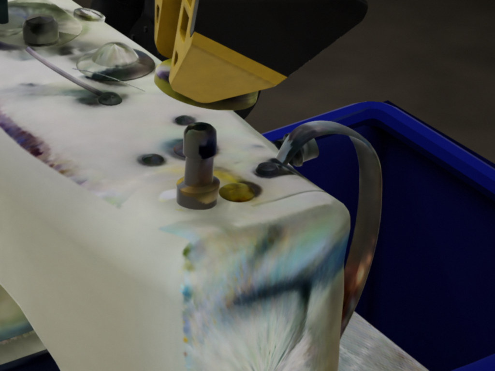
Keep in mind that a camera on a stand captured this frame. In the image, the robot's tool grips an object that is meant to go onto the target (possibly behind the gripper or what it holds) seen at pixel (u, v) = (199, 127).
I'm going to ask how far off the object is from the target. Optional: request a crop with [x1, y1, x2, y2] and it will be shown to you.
[140, 30, 290, 180]
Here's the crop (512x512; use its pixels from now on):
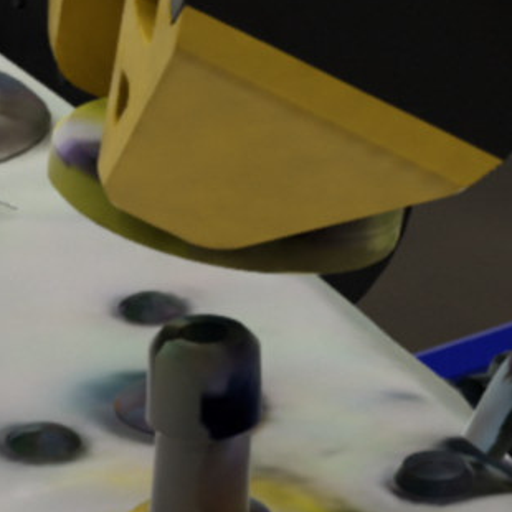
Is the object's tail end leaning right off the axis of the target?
Yes
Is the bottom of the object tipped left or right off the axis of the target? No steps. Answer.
Left
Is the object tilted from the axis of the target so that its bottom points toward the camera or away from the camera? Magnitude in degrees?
Toward, 2°
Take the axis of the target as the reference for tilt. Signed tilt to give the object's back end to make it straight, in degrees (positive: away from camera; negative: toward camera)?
-2°
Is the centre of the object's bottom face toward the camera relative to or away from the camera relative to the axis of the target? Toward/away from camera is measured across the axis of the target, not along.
Toward
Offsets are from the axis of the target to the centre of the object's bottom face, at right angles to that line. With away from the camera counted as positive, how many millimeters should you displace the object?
1 mm
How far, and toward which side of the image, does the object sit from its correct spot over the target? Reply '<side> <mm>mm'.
right 2mm
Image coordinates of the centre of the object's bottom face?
(222, 205)
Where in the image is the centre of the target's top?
(203, 331)
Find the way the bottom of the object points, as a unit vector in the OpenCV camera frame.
[-0.19, 0.88, 0.43]
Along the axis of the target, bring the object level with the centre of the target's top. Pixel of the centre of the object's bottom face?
(221, 337)
